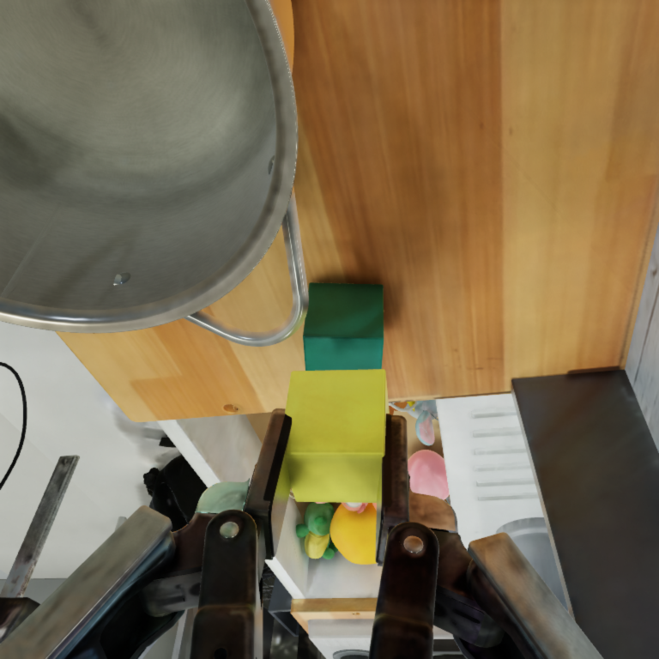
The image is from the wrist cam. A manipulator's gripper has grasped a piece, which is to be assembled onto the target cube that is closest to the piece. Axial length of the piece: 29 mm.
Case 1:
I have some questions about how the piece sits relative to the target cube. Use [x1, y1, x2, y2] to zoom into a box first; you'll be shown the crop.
[270, 210, 580, 520]
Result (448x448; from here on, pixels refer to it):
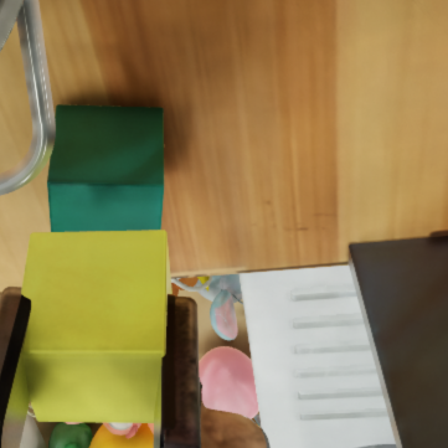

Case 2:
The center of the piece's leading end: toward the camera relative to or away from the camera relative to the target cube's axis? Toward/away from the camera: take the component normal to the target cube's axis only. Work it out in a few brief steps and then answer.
Leading end at (104, 270), target cube at (105, 221)
Gap along the axis ≈ 28.6 mm
Pushed straight on, it lands at (109, 175)
Its miss has a component of 46.2 px toward the camera
Scale that way ≈ 2.58 px/mm
Offset = 46.2 / 2.58 = 17.9 mm
=> toward

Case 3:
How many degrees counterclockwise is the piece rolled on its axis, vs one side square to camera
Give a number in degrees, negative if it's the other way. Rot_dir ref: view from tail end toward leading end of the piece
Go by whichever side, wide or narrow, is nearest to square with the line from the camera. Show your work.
Across its leading end, its midline runs from (40, 271) to (170, 269)
Square to the camera, that would run from (40, 265) to (170, 275)
So it's rolled about 9° counterclockwise
=> 9

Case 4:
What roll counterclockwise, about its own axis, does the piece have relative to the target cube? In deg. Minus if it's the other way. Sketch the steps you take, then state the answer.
Across its leading end, its midline runs from (40, 271) to (170, 269)
Matched to the target cube, that would run from (40, 267) to (170, 273)
So it's rolled about 6° counterclockwise
=> 6

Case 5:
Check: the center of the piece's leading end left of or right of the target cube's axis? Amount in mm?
right, 0.5 mm

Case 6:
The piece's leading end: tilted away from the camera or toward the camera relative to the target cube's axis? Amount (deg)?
0 degrees
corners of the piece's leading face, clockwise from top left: (29, 231), (166, 228), (173, 306), (50, 307)
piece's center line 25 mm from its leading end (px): (97, 371)
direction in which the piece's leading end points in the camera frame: [0.08, -0.73, 0.67]
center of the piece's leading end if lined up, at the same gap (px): (100, 314)
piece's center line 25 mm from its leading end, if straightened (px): (99, 371)
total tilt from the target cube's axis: 1 degree
